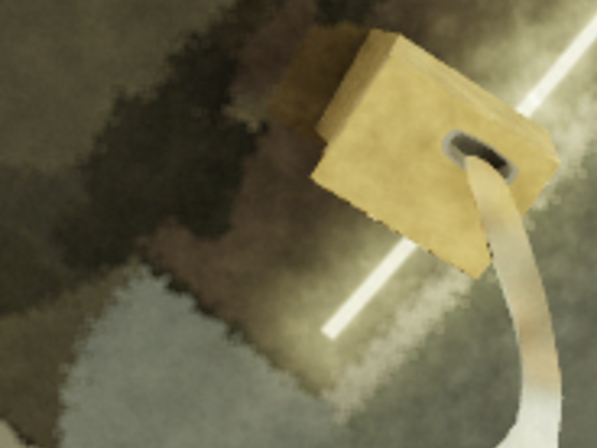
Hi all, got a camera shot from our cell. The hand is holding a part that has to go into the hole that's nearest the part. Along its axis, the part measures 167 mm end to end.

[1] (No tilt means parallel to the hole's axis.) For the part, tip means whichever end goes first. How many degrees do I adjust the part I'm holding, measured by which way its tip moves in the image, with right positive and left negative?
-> 1.7°
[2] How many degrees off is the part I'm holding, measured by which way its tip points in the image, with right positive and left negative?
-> -1.7°
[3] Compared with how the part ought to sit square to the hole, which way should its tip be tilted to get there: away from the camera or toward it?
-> Away from the camera
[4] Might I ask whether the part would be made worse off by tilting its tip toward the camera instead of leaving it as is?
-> Yes
